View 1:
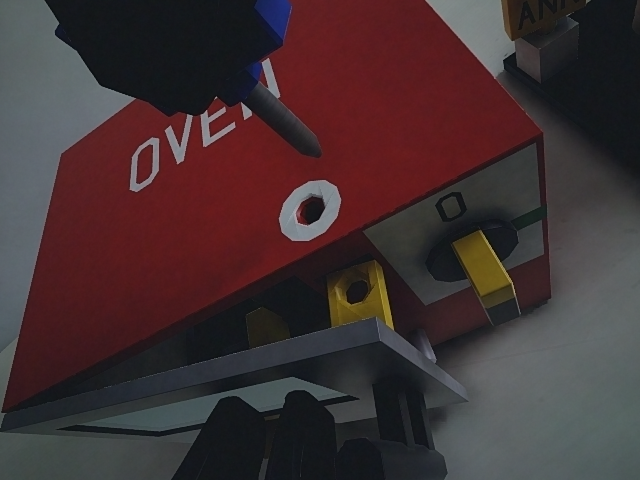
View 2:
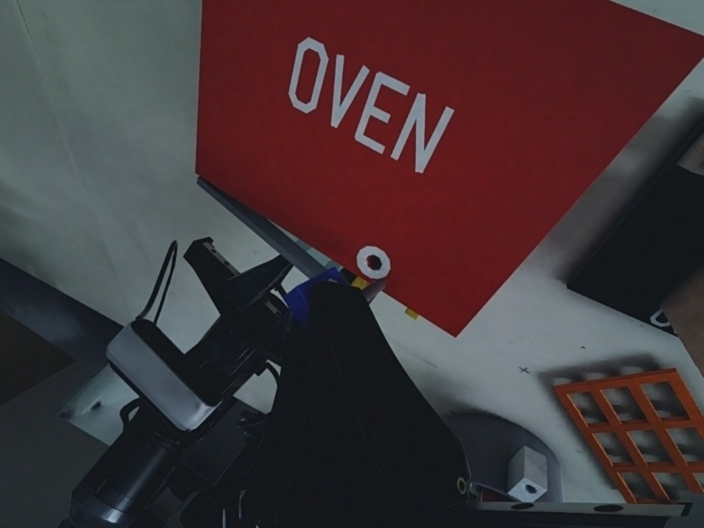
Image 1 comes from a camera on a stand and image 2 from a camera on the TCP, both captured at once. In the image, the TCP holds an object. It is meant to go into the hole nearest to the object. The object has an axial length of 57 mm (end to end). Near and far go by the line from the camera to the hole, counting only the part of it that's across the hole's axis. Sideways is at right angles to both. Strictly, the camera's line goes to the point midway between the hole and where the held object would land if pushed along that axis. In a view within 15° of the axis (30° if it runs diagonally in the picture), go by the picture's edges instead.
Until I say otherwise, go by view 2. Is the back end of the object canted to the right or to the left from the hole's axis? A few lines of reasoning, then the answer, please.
Leading end at (384, 280)
10 mm back along its center line: (375, 287)
If it were straight, that would be at (377, 290)
The difference has a component of 3.3 px to the left
At about 2.05 px/mm, that's 3.3 / 2.05 = 1.6 mm
Its back end leans asin(1.6 / 10) = 9° that way, so its leading end points to the right
So: Left
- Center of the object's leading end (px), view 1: (319, 155)
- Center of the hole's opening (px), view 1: (308, 209)
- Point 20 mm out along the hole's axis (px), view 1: (269, 170)
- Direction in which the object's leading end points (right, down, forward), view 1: [0.60, 0.41, 0.68]
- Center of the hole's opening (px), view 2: (373, 262)
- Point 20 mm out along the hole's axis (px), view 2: (357, 279)
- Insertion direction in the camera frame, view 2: [0.44, -0.43, 0.79]
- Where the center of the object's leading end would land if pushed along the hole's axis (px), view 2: (393, 269)
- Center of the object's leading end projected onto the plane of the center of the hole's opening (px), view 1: (340, 182)
